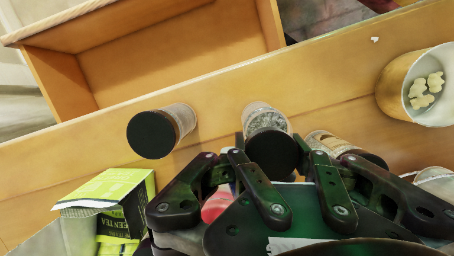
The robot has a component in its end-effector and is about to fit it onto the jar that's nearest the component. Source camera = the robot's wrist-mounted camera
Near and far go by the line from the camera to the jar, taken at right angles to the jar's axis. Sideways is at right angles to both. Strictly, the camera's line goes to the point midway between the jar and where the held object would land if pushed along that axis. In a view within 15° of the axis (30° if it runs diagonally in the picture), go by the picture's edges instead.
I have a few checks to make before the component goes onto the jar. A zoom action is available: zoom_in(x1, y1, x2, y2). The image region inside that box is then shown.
zoom_in(200, 90, 350, 240)
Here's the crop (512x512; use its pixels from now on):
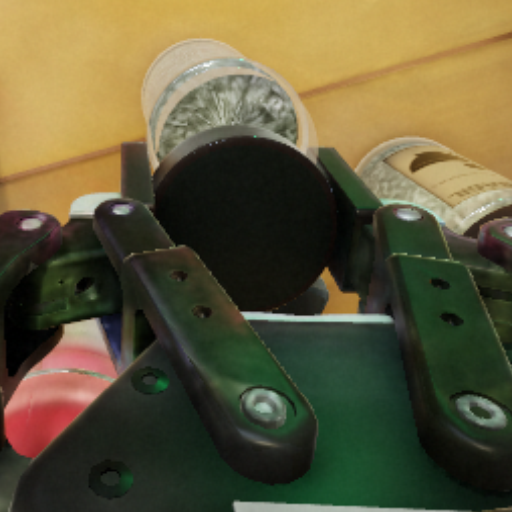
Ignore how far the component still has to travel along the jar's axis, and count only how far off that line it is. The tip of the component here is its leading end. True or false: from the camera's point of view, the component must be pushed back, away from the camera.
False
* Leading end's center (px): (232, 210)
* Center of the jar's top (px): (227, 139)
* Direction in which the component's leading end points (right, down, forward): [0.04, -0.23, 0.97]
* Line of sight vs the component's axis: 23°
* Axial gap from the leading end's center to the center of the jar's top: 16.3 mm
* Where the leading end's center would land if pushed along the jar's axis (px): (222, 190)
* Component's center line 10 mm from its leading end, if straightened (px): (239, 225)
